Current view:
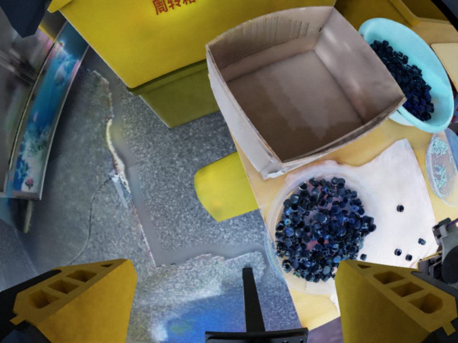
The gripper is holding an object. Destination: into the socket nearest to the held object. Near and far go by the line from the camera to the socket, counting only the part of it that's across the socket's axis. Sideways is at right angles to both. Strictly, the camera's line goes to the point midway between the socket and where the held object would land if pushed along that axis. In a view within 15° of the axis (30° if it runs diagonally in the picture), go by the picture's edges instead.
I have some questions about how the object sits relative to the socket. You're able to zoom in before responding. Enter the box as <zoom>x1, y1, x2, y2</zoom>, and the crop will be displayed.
<zoom>358, 210, 458, 310</zoom>
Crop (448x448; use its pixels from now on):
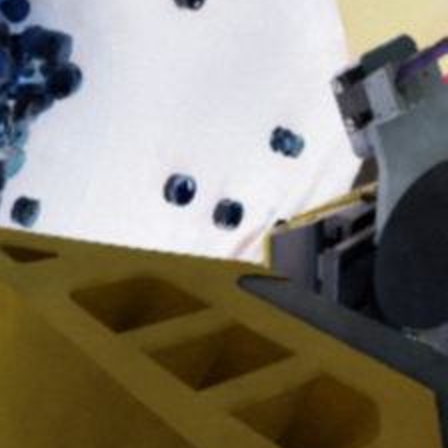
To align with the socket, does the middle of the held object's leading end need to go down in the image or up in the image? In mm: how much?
Up, 1.4 mm
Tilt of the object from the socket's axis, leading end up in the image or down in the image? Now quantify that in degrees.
Unclear from this view: somewhere between 19 degrees up and 9 degrees down. A closer look or another angle would help.
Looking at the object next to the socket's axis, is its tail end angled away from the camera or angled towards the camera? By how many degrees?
Unclear from this view: somewhere between 30 degrees towards and 1 degree towards. I'd look again from closer, or from another side.
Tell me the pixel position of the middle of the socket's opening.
[234, 216]
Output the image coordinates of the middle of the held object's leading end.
[278, 232]
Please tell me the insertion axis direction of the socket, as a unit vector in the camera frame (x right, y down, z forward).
[0.04, 0.14, 0.99]
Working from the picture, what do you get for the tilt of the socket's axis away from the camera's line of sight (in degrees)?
48 degrees
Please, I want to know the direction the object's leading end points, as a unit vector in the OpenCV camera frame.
[0.14, 0.15, 0.98]
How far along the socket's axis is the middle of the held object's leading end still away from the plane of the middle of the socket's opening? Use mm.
35.4 mm
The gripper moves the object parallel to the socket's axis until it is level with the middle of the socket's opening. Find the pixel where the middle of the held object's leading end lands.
[234, 219]
